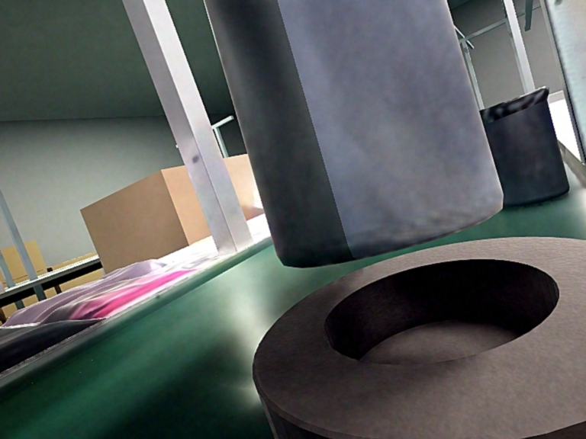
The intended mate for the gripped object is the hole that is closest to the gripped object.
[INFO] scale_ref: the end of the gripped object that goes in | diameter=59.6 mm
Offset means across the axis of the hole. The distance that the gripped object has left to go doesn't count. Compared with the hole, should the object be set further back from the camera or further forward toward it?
Further back

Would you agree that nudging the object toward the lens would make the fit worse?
Yes

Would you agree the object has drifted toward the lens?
Yes

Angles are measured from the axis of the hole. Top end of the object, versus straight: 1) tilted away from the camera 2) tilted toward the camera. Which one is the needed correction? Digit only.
2

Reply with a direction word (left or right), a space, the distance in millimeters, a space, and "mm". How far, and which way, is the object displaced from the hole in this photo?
left 5.7 mm
